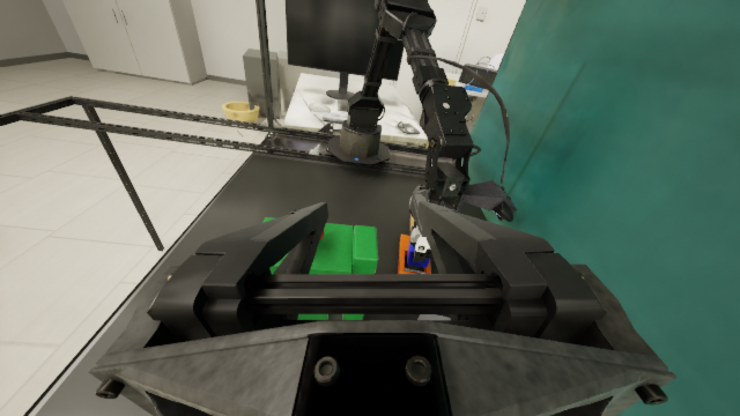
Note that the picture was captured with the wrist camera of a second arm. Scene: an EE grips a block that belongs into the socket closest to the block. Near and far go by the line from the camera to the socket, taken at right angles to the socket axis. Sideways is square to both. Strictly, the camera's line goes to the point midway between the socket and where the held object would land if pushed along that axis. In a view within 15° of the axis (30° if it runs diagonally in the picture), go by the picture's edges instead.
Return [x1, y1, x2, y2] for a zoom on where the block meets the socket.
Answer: [360, 210, 480, 330]
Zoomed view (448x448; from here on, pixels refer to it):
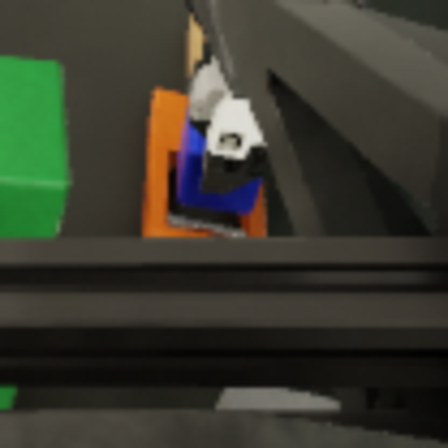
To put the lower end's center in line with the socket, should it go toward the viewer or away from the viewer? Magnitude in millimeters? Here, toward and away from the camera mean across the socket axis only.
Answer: Unclear from this view: somewhere between 3 mm toward and 11 mm away. A closer look or another angle would help.
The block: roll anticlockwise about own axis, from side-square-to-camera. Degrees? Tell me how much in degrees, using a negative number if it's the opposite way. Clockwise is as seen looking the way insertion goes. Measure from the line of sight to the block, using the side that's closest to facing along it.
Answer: 11
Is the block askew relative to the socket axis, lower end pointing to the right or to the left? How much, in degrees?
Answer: right, 5 degrees
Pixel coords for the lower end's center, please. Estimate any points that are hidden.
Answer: [213, 183]
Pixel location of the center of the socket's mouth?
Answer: [207, 194]
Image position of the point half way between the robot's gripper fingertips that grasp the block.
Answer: [213, 156]
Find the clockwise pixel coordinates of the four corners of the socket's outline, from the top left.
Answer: [168, 148], [246, 165], [250, 243], [165, 225]
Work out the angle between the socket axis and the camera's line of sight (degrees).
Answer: 44 degrees
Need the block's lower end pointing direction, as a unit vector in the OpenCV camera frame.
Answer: [-0.06, 0.81, 0.58]
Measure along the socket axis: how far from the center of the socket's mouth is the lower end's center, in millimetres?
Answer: Unclear from this far: roughly 3 to 56 mm. A closer look would help.
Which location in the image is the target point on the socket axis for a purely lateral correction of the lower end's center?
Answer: [213, 180]
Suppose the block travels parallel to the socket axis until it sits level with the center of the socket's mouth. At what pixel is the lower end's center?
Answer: [208, 197]
